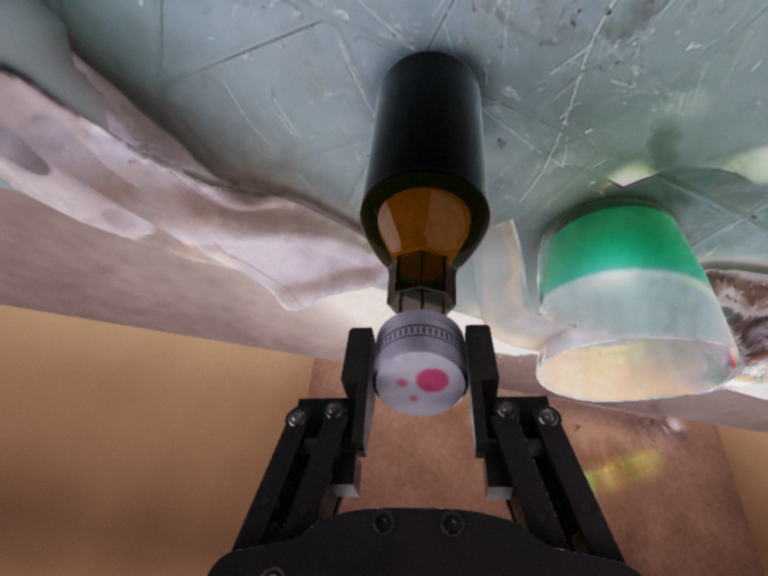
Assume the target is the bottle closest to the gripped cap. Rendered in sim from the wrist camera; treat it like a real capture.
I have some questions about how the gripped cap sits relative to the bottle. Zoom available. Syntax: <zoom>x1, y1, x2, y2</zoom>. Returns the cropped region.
<zoom>330, 270, 530, 470</zoom>
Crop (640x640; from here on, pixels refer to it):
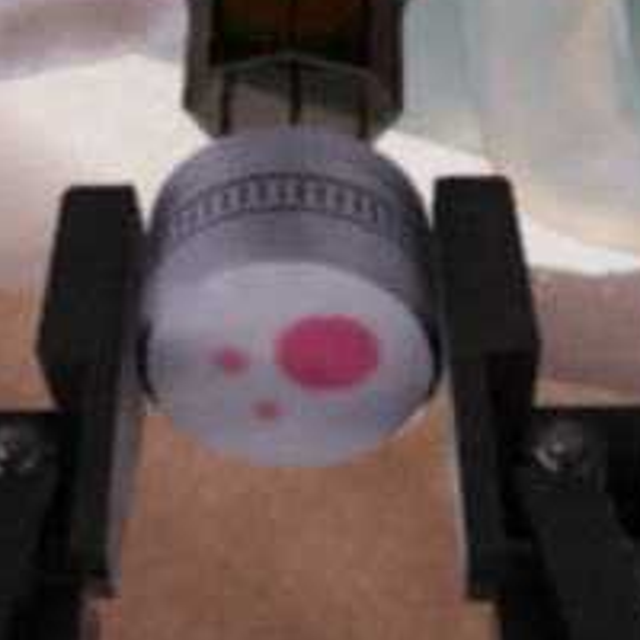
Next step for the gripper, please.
Swing the gripped cap's rear end 24 degrees farther from the camera, pivoting on its leading end. Shift the gripped cap 1.6 mm closer to the camera. Then guide it straight on.
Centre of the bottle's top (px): (291, 111)
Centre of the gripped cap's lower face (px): (288, 238)
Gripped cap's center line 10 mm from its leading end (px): (288, 305)
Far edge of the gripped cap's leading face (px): (286, 339)
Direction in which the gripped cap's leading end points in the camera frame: [0.07, -0.55, 0.83]
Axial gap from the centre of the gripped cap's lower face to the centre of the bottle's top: 14.2 mm
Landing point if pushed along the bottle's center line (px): (292, 118)
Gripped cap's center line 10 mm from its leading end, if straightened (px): (285, 329)
